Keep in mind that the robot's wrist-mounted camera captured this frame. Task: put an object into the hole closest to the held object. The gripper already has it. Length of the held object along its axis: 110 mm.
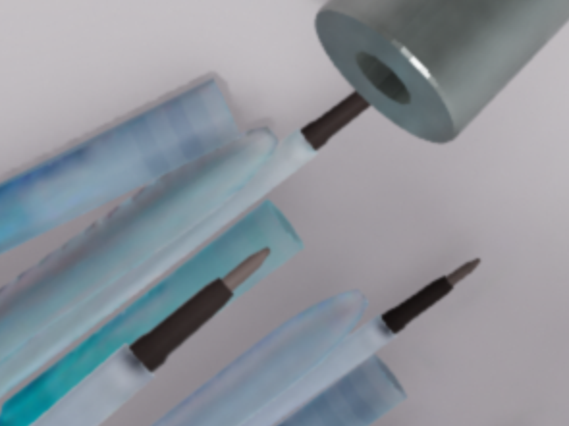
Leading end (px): (269, 248)
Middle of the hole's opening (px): (382, 78)
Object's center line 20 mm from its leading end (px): (146, 354)
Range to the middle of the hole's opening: 16.3 cm
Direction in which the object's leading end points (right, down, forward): [0.75, -0.65, -0.07]
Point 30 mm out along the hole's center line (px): (214, 250)
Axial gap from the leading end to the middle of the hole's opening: 25 mm
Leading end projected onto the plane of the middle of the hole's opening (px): (410, 103)
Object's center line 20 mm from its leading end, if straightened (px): (156, 365)
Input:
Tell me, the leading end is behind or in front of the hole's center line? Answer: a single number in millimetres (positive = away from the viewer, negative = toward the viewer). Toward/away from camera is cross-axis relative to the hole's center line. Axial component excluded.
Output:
0
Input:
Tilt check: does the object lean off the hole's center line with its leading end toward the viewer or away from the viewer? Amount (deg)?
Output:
7 deg toward
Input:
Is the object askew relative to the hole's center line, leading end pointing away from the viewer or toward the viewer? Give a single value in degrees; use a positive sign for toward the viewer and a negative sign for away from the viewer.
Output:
+7
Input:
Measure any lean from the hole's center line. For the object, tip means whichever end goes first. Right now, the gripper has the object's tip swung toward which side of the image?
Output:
Right
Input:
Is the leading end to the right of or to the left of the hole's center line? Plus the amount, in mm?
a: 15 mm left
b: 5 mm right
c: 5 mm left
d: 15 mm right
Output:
b
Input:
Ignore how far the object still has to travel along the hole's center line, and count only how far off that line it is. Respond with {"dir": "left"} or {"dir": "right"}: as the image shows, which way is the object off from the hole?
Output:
{"dir": "right"}
